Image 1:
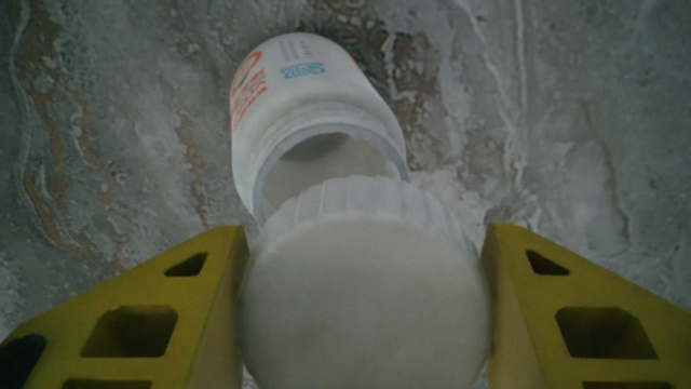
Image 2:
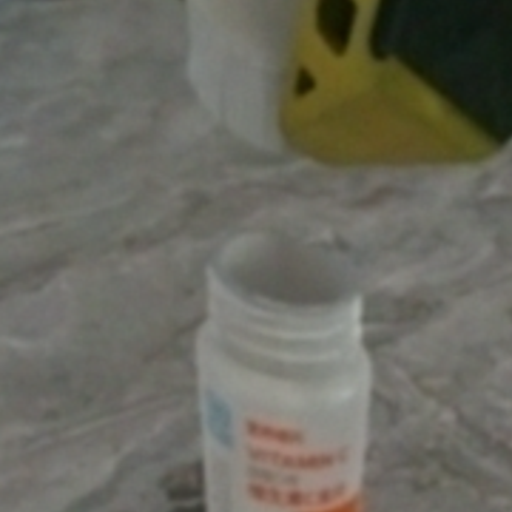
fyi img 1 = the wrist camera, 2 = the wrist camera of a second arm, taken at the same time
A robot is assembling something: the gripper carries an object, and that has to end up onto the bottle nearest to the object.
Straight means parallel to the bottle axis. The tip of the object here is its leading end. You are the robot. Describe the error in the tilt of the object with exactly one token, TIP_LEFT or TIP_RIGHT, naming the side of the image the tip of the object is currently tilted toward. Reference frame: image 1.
TIP_RIGHT
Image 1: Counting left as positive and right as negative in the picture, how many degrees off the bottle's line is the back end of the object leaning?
8.7°
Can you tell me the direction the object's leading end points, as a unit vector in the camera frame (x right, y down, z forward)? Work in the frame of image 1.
[0.02, -0.34, 0.94]
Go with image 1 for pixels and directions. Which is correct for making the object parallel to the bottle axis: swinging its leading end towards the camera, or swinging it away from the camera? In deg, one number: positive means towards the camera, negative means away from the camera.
7.6
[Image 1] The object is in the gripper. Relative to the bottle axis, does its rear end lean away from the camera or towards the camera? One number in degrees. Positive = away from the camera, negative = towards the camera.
-7.6
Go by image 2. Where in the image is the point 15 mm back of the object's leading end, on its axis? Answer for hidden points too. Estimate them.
(293, 4)
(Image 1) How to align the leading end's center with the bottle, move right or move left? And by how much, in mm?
0 mm
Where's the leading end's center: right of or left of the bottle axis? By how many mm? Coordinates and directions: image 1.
0 mm
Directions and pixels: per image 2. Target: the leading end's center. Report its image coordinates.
(290, 88)
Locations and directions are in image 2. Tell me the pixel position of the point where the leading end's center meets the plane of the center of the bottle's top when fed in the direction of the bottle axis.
(288, 267)
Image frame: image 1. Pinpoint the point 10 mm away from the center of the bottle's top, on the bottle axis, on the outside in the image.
(340, 219)
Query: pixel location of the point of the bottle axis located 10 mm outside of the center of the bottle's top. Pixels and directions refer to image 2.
(286, 221)
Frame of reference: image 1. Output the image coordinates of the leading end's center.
(363, 286)
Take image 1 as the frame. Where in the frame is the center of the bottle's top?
(333, 199)
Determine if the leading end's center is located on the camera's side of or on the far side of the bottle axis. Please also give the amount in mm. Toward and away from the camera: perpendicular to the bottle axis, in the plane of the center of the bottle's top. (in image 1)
far side, 1 mm
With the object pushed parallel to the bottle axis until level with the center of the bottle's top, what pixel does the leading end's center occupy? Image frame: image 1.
(334, 202)
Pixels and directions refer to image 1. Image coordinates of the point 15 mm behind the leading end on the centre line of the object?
(363, 330)
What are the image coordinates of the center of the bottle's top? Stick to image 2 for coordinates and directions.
(286, 268)
